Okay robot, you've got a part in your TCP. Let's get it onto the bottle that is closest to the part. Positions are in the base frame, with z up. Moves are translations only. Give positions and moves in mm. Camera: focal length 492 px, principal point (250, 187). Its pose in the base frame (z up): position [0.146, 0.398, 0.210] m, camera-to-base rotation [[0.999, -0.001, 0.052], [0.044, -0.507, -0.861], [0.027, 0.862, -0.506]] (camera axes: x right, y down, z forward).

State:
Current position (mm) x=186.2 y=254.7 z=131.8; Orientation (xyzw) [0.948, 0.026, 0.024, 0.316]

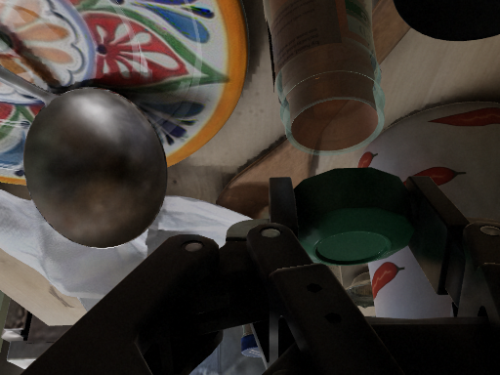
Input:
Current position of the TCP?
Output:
x=186.2 y=254.7 z=131.8
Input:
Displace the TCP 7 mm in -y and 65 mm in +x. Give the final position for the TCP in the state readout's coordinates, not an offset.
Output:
x=251.2 y=247.7 z=131.8
